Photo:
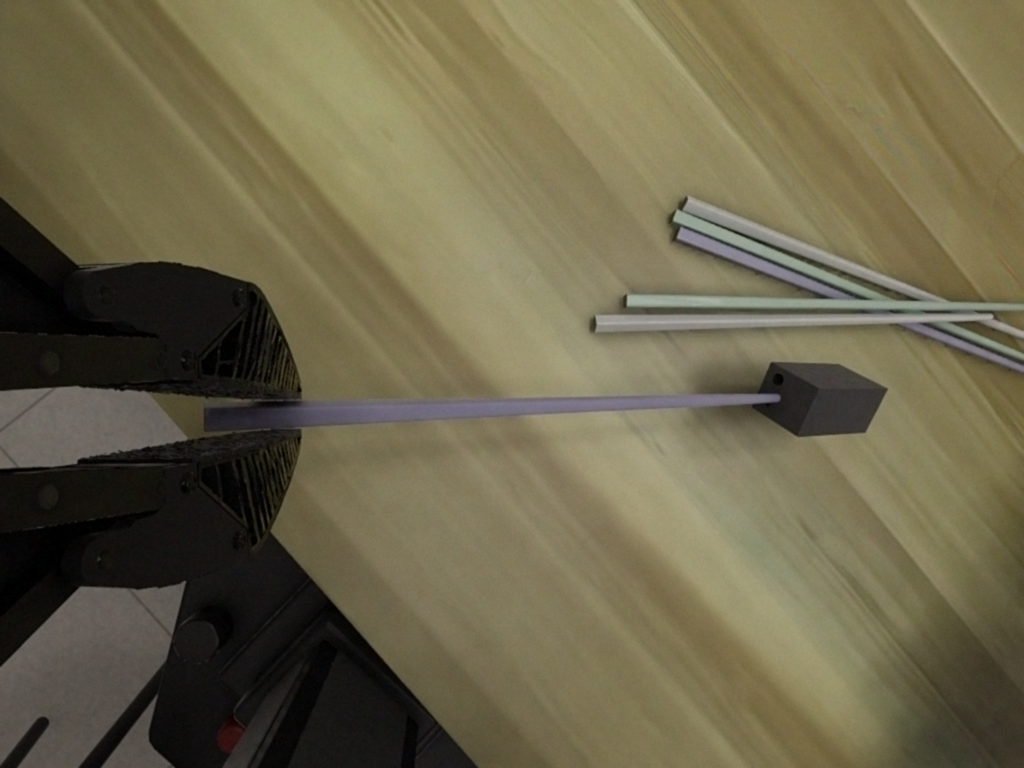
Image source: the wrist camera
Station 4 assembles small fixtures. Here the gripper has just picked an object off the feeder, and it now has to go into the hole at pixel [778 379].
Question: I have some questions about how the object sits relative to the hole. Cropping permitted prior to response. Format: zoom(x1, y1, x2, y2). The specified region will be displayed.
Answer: zoom(730, 350, 830, 450)
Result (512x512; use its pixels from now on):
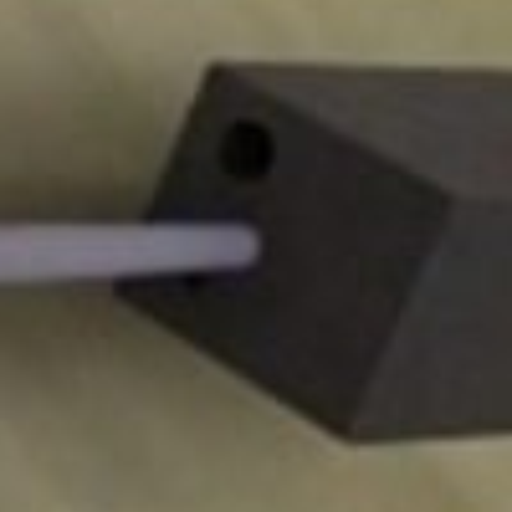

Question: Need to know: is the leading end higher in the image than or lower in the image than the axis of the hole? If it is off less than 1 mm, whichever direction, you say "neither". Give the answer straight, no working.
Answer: lower

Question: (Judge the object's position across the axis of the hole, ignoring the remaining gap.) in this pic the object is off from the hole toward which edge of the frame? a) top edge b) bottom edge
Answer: b

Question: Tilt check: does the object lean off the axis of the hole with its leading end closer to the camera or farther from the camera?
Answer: closer

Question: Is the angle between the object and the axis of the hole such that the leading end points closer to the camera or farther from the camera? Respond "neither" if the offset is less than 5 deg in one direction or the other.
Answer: neither

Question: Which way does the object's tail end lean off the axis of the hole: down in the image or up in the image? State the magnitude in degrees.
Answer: down, 0.9 deg
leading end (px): [245, 245]
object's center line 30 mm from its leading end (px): [4, 253]
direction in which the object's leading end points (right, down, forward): [0.90, -0.01, 0.44]

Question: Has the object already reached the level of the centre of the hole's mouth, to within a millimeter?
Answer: yes
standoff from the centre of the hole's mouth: 0 mm
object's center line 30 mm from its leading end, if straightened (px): [20, 248]
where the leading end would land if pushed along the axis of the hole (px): [246, 245]
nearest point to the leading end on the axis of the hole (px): [244, 151]
